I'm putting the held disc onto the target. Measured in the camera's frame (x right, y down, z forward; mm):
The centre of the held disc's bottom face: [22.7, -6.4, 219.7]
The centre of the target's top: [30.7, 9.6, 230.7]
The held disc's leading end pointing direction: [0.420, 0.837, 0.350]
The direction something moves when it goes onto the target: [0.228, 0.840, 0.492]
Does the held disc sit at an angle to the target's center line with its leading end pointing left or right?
right
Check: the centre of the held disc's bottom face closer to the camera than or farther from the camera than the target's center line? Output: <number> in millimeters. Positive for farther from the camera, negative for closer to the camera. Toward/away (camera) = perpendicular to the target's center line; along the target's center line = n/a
-1.3
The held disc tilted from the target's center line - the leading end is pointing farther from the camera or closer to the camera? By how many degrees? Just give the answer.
closer, 7°
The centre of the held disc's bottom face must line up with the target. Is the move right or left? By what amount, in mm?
right, 3.4 mm
